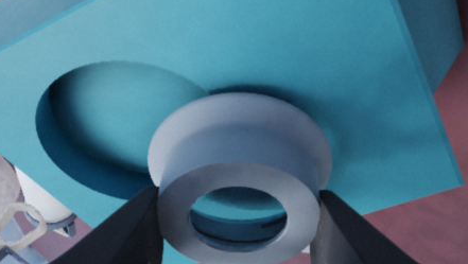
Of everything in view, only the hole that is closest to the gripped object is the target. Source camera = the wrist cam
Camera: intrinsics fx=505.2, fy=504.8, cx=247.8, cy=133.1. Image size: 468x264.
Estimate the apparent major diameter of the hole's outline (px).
200

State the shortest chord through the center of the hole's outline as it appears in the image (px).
137

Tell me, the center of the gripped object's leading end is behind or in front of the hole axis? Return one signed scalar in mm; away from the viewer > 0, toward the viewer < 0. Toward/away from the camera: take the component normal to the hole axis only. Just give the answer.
0

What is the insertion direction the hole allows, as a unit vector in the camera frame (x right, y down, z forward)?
[0.01, -0.69, 0.72]

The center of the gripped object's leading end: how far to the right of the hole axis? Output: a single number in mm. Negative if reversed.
22

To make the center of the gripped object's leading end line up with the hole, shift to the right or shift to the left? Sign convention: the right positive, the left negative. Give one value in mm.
-22

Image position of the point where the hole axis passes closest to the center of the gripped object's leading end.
(133, 151)

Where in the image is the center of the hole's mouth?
(136, 140)

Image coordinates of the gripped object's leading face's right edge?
(328, 176)

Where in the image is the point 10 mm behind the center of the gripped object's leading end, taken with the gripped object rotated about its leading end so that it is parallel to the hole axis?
(239, 202)

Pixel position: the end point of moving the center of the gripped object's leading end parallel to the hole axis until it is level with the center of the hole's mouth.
(240, 154)

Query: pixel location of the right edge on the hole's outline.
(232, 153)

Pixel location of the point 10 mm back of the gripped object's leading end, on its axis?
(238, 201)

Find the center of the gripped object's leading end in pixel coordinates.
(240, 165)

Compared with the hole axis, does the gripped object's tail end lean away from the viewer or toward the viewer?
toward

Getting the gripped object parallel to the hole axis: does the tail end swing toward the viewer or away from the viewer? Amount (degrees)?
3° away

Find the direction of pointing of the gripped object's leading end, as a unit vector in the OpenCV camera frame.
[0.01, -0.65, 0.76]
